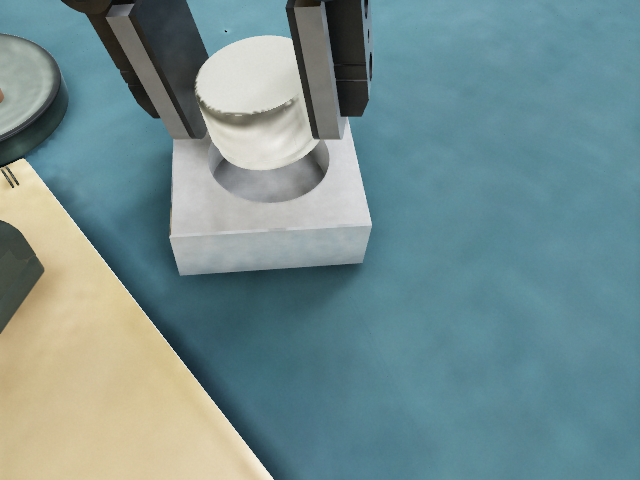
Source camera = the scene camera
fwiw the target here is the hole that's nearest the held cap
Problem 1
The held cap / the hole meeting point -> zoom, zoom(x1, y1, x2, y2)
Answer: zoom(160, 50, 390, 280)
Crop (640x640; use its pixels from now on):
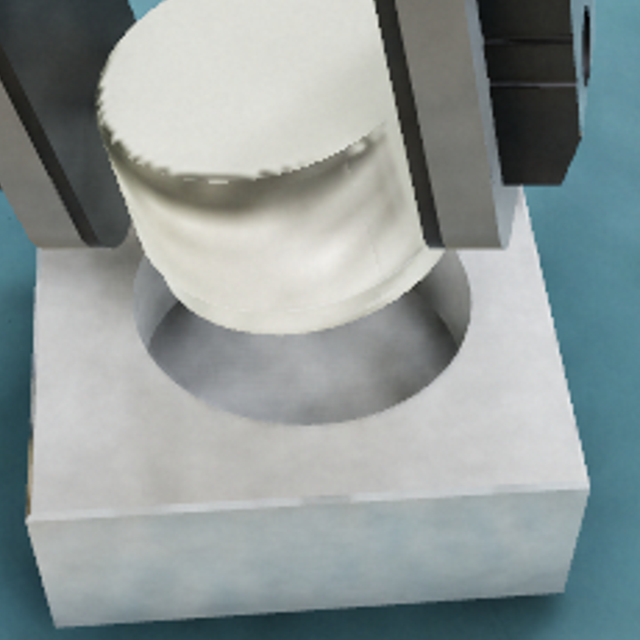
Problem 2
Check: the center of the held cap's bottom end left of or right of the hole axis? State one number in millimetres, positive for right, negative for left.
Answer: 0
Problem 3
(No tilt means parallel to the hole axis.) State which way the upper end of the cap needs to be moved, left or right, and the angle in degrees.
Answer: Right, 13.0 degrees
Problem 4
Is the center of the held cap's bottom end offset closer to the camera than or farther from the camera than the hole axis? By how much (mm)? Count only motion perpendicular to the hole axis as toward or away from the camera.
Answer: 4 mm farther
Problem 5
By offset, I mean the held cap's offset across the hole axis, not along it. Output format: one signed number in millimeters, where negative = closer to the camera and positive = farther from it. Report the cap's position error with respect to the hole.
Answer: 4
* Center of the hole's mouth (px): x=303, y=293
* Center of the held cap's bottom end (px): x=308, y=219
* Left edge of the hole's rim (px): x=132, y=292
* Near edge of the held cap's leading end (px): x=309, y=334
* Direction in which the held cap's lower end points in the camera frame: [0.15, 0.56, 0.82]
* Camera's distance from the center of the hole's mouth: 14.8 cm
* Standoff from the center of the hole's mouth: 6 mm
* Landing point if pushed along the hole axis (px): x=308, y=265
